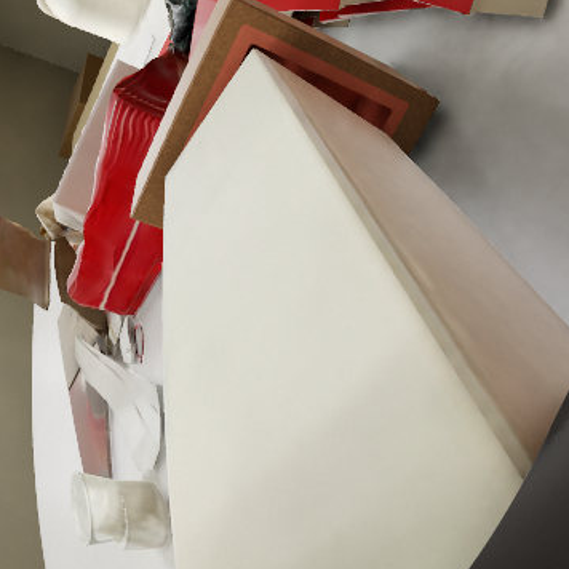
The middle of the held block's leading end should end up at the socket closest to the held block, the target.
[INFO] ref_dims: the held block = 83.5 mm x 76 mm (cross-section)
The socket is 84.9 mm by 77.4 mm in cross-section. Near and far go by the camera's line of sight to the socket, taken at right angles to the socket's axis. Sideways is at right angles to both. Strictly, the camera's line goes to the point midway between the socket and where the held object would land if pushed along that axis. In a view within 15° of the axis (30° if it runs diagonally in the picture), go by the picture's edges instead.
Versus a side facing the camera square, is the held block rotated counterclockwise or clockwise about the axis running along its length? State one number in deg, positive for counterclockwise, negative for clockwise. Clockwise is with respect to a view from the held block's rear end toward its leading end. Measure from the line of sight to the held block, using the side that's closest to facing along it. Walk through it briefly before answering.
Across its leading end, its midline runs from (236, 214) to (325, 93)
Square to the camera, that would run from (207, 187) to (350, 125)
So it's rolled about 33° counterclockwise
Final answer: 33
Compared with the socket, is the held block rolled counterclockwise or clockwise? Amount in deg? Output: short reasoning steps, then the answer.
Across its leading end, its midline runs from (236, 214) to (325, 93)
Matched to the socket, that would run from (245, 217) to (316, 88)
So it's rolled about 8° clockwise
Final answer: 8° clockwise
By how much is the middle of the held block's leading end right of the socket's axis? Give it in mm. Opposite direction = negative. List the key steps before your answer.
Leading end at (279, 156), socket at (291, 144)
Gap along the axis ≈ 13.0 mm
Pushed straight in, it lands at (274, 145)
Its miss has a component of 16.1 px left
Scale that way ≈ 1.96 px/mm
Offset = 16.1 / 1.96 = 8.2 mm
Final answer: -8.2
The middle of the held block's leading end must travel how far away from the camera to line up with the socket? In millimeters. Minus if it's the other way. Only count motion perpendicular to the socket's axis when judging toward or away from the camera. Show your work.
Leading end at (279, 156), socket at (291, 144)
Gap along the axis ≈ 13.0 mm
Pushed straight in, it lands at (274, 145)
Its miss has a component of 5.9 px closer to the camera
Scale that way ≈ 1.72 px/mm
Offset = 5.9 / 1.72 = 3.4 mm
Final answer: 3.4
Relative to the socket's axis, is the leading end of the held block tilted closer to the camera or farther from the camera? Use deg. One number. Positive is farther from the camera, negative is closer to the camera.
0
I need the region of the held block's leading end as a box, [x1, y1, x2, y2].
[164, 46, 387, 243]
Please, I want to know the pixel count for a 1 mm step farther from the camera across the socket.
1.7
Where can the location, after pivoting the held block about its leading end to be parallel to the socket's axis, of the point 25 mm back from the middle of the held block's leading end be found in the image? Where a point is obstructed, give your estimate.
(289, 182)
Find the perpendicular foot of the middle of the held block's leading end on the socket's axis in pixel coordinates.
(297, 155)
